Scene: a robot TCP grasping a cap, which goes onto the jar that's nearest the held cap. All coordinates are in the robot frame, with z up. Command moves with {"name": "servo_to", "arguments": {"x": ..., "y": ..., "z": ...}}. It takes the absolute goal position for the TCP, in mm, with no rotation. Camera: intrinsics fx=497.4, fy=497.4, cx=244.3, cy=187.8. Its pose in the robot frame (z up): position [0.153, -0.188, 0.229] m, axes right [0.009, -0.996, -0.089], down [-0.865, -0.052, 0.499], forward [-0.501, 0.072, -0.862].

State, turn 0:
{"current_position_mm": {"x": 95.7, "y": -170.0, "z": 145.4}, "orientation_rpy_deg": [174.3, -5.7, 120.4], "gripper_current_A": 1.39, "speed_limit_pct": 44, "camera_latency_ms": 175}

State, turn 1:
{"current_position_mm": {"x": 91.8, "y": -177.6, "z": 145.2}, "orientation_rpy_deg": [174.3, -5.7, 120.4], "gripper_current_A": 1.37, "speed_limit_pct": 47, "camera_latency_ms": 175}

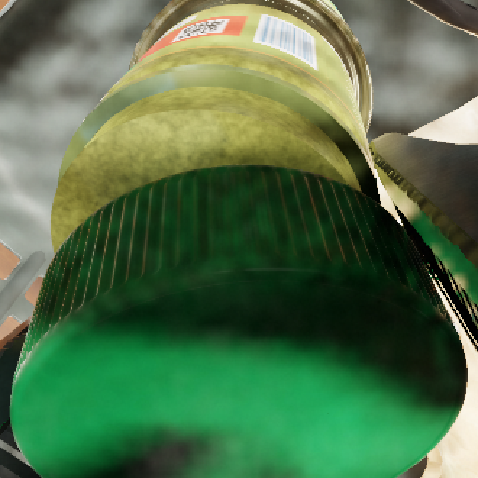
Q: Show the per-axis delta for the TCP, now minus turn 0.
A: {"x": -3.9, "y": -7.6, "z": -0.2}

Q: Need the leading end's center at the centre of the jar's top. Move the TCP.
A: {"name": "servo_to", "arguments": {"x": 99.0, "y": -171.5, "z": 138.2}}
